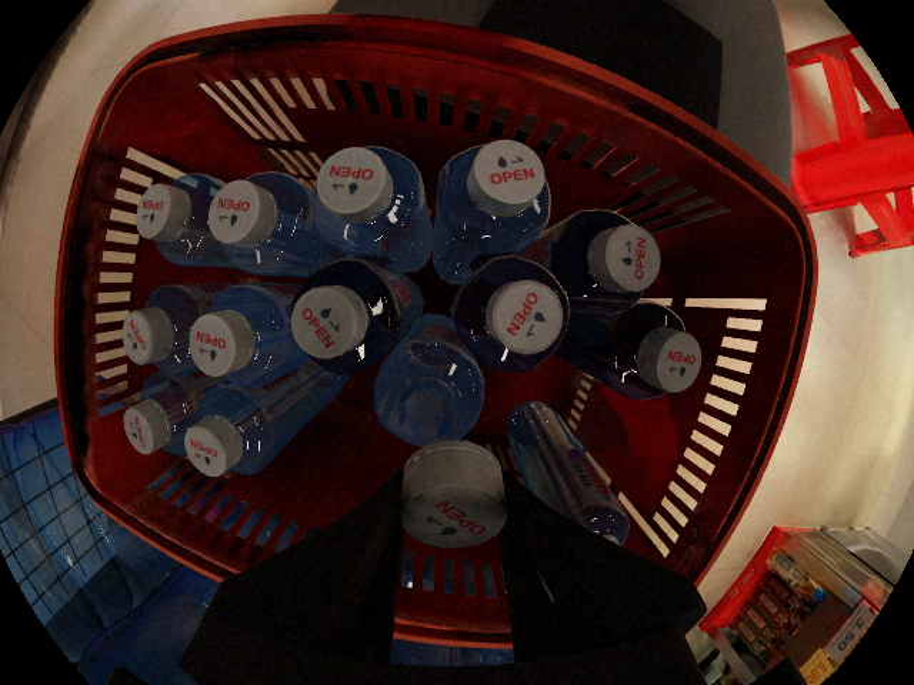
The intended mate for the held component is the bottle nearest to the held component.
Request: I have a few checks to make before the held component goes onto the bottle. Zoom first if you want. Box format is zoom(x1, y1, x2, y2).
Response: zoom(360, 340, 550, 530)
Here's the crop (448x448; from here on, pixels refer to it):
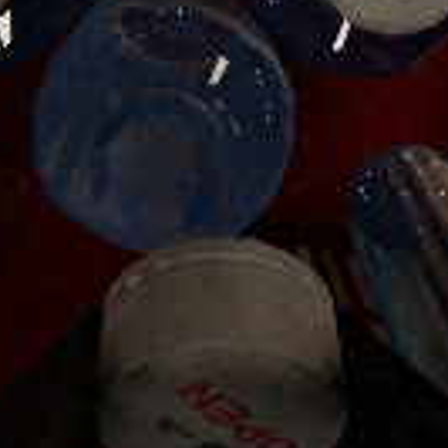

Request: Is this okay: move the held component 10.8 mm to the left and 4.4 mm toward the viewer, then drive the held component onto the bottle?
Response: No. Tilt the held component's back end 15° toward the viewer, pivoting on its leading end. Then make that move, and slide it straight on.

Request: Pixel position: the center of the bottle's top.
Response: (156, 180)

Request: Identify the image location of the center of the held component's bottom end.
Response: (218, 321)

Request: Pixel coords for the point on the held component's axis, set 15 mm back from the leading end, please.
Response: (220, 404)

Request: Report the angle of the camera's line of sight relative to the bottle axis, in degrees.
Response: 21°

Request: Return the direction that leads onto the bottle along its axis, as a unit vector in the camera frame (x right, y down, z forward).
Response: [-0.04, -0.15, 0.99]

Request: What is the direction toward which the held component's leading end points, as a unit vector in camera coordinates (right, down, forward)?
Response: [-0.03, -0.41, 0.91]

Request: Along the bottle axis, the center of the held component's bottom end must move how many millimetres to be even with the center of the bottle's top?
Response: 43.6 mm

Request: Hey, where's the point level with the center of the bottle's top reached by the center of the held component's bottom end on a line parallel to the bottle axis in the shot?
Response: (212, 203)
